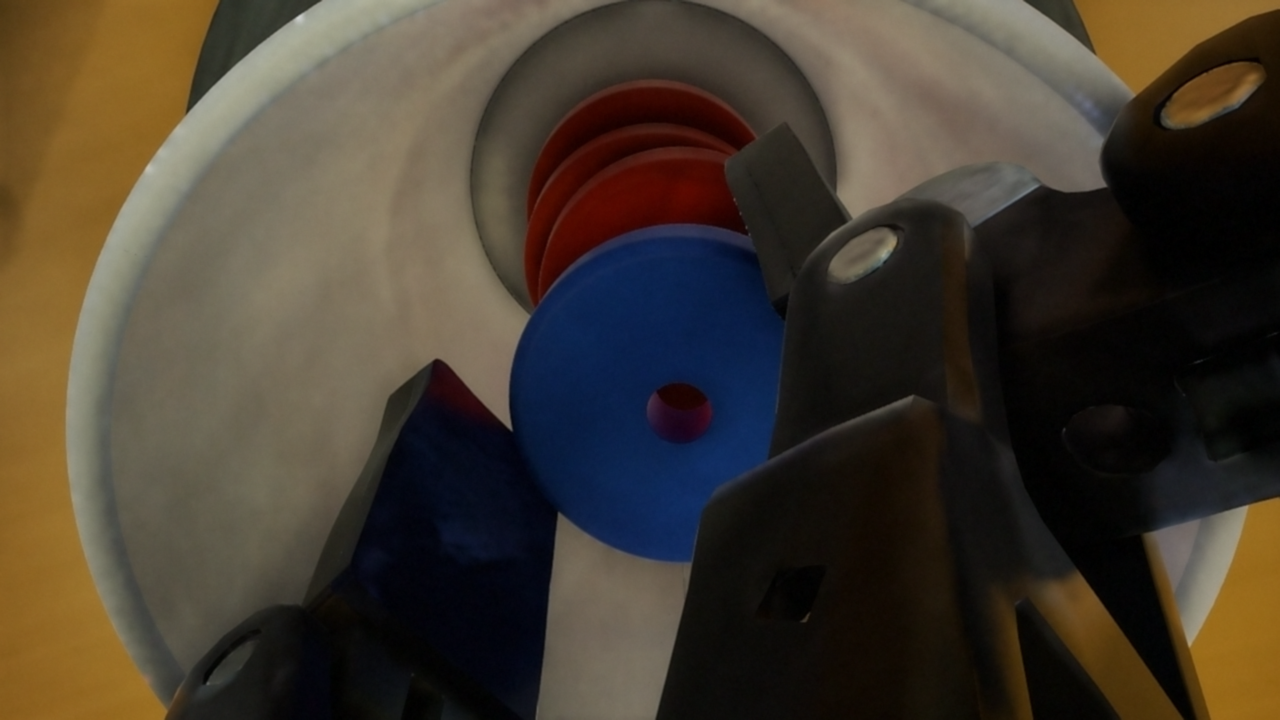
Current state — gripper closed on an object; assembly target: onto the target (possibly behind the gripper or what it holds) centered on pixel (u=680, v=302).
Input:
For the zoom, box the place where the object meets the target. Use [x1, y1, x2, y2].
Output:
[430, 70, 1030, 670]
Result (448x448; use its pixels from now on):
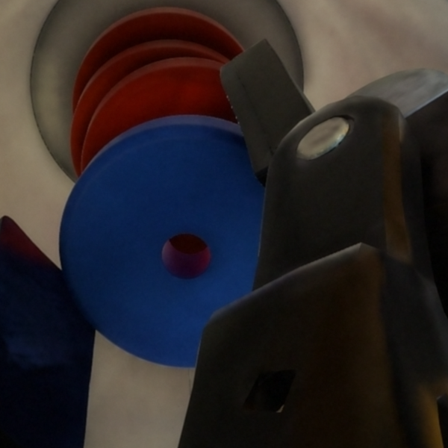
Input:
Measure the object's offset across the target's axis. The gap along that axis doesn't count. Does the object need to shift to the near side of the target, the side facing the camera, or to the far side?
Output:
near
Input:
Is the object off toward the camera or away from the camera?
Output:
away from the camera
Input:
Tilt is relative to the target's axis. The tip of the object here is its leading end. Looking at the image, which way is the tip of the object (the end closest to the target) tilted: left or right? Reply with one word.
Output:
right
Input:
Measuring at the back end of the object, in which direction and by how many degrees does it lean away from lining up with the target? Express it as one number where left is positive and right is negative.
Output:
+5°
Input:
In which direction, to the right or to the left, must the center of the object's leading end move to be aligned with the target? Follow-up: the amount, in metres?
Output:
Right, 0.0002 m
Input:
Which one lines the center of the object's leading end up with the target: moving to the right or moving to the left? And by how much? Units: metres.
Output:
Right, 0.0002 m
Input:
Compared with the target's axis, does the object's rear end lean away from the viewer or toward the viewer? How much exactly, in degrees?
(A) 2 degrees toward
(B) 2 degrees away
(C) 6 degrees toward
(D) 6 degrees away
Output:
C
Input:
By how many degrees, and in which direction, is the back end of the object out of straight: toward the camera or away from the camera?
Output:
6°, toward the camera
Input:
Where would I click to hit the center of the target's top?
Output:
[186, 173]
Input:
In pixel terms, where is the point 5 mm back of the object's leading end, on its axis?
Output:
[187, 244]
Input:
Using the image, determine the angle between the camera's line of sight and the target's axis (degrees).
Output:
21 degrees
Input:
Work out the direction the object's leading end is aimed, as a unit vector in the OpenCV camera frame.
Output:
[0.10, -0.32, 0.94]
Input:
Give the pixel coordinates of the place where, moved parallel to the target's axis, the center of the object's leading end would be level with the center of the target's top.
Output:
[186, 185]
